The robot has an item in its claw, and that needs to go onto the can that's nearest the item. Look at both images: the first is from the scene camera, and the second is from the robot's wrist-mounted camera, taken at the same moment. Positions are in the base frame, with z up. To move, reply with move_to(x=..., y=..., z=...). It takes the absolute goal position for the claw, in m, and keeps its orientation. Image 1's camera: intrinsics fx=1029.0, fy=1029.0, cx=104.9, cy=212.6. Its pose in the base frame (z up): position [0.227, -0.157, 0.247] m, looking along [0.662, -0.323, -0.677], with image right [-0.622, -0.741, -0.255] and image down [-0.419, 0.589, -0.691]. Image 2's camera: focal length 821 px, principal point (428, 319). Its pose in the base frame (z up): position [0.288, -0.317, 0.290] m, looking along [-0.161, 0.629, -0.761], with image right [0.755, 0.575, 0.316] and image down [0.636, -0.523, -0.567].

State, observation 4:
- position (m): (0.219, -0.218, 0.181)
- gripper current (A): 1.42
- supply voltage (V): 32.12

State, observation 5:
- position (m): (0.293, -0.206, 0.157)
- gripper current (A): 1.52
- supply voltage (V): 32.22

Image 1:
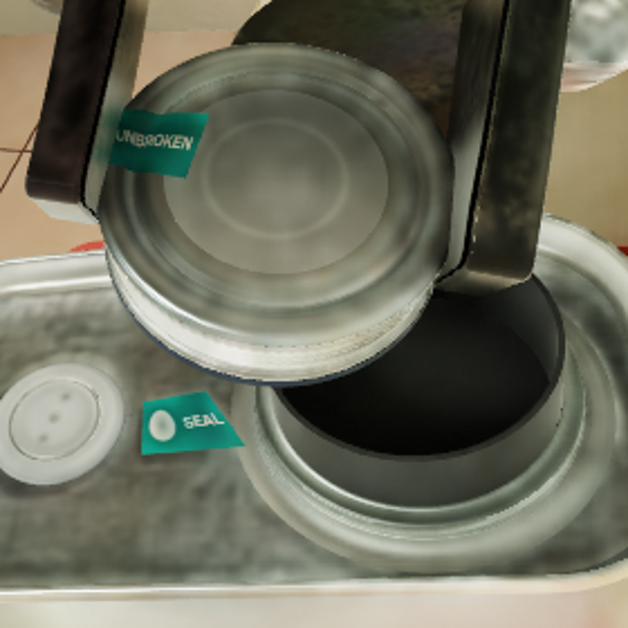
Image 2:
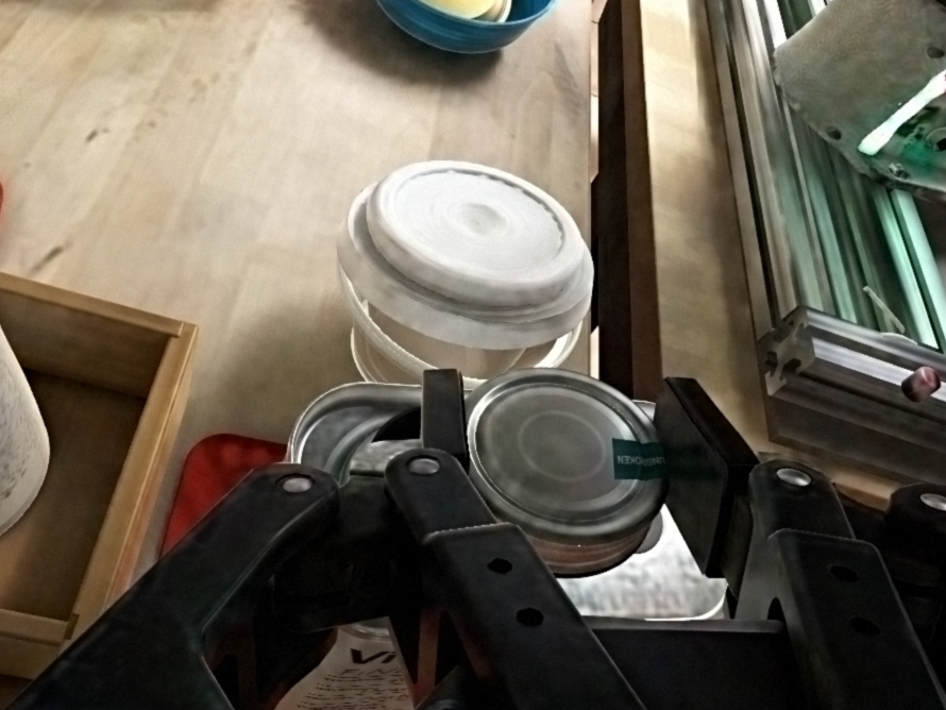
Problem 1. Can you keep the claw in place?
move_to(x=0.293, y=-0.206, z=0.157)
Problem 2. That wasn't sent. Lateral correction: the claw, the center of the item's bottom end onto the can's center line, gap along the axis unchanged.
move_to(x=0.277, y=-0.212, z=0.157)
